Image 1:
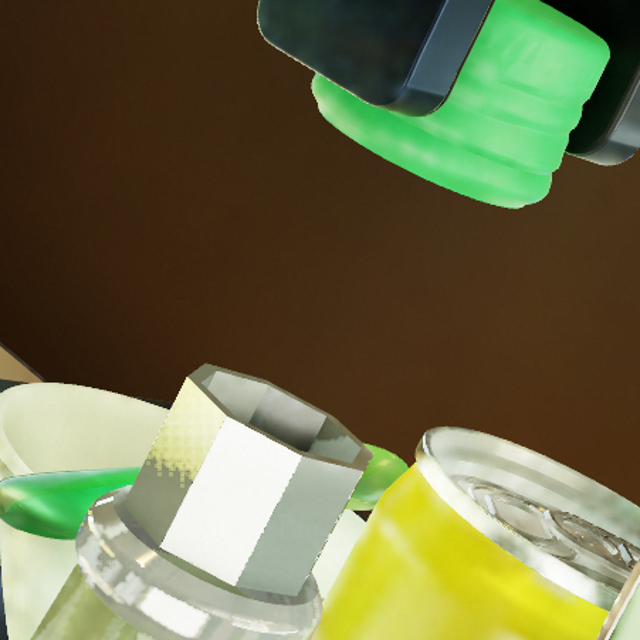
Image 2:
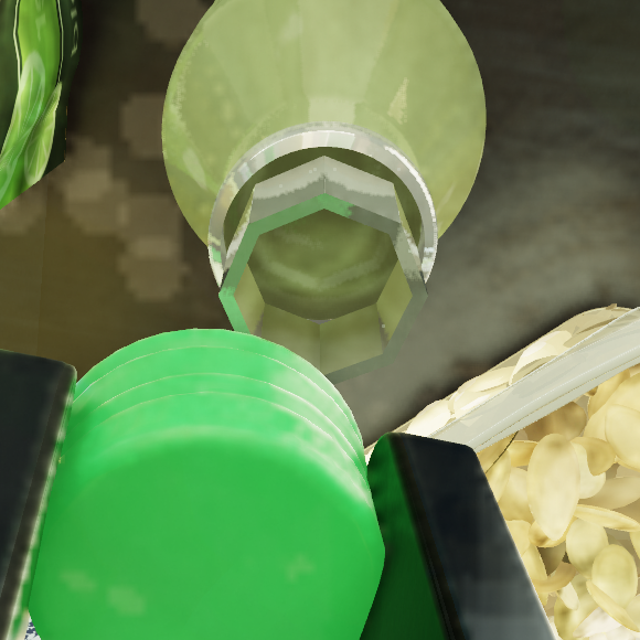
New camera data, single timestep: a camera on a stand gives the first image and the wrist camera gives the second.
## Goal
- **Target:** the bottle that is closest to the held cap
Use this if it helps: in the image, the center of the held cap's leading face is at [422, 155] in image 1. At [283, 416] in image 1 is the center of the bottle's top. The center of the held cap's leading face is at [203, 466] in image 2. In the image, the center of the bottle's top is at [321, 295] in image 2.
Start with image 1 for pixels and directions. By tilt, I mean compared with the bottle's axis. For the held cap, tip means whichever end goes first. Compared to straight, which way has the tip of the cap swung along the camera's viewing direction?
Away from the camera
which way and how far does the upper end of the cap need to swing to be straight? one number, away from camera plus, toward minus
+4.1°
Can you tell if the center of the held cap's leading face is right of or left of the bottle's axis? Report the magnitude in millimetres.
right, 0.3 mm
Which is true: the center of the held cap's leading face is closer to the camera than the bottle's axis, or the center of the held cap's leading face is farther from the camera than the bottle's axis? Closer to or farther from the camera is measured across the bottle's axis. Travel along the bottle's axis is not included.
farther
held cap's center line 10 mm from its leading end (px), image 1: [464, 64]
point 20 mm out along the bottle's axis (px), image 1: [375, 237]
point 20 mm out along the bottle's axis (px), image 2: [322, 378]
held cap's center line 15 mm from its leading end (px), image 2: [202, 569]
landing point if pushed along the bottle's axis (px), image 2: [226, 335]
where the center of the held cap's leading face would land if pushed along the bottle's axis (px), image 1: [298, 394]
